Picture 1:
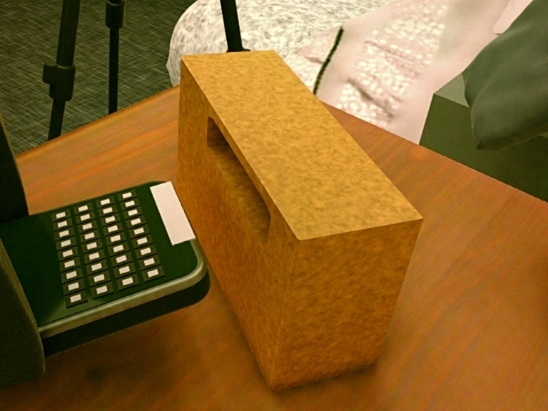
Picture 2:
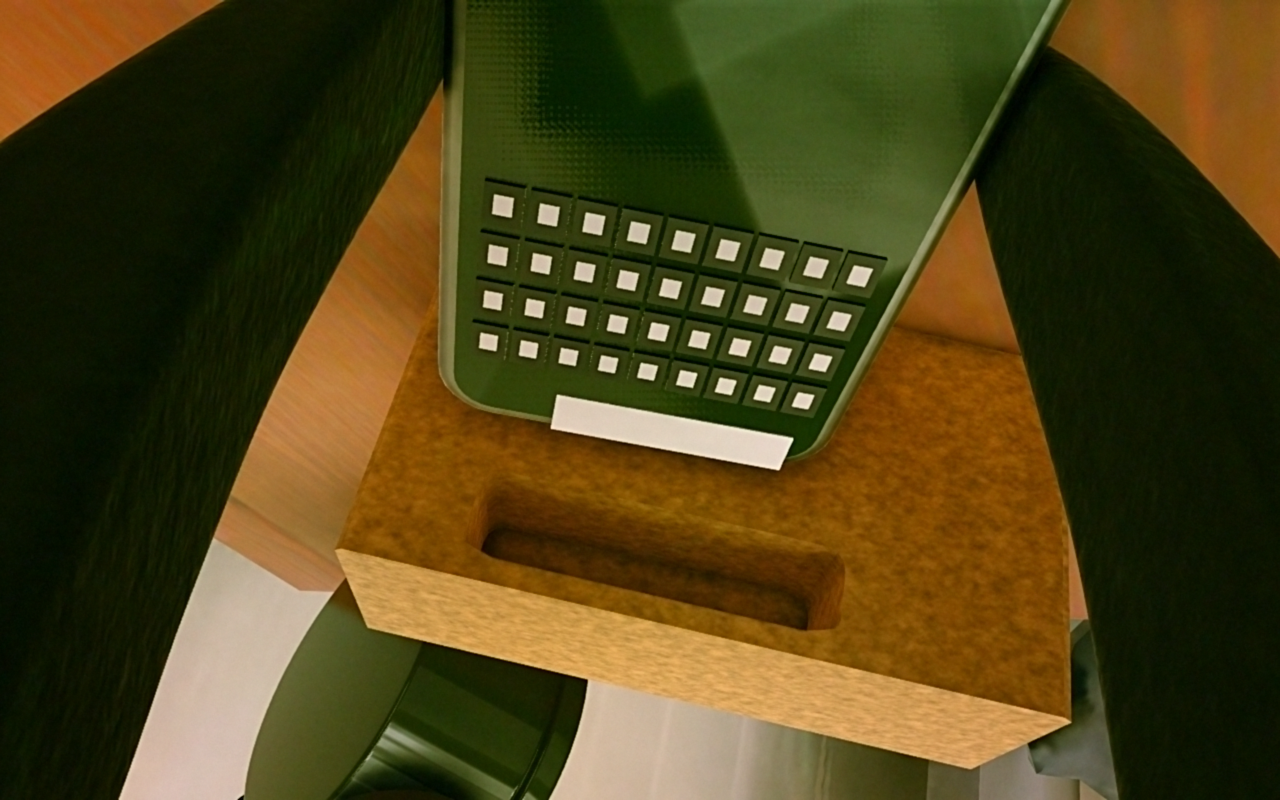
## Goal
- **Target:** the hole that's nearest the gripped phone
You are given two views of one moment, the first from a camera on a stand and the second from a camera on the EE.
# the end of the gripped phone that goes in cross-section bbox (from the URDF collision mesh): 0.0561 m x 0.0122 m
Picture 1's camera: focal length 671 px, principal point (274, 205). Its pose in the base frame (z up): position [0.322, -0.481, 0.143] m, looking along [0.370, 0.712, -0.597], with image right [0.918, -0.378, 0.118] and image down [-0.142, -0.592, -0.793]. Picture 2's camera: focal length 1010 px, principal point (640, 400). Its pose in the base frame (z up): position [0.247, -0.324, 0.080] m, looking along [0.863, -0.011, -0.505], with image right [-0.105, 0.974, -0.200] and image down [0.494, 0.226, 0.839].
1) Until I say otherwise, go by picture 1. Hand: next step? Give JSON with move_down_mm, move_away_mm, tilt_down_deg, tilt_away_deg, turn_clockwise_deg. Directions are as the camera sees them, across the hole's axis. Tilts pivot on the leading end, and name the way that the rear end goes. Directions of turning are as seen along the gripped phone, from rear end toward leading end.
{"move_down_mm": -14.8, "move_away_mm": -1.8, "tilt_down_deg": -10, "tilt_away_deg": -9, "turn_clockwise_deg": 5}
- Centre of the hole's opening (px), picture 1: (235, 175)
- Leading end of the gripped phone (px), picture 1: (192, 229)
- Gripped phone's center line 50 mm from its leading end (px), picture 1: (33, 283)
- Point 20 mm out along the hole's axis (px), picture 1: (174, 183)
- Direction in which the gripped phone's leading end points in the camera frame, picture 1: [0.92, -0.32, 0.21]
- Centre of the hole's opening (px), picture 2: (657, 550)
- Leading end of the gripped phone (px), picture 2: (634, 418)
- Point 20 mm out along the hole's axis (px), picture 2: (675, 496)
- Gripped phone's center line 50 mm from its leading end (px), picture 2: (706, 116)
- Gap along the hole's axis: 16 mm
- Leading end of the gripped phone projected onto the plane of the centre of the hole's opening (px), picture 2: (624, 466)
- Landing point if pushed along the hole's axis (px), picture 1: (240, 221)
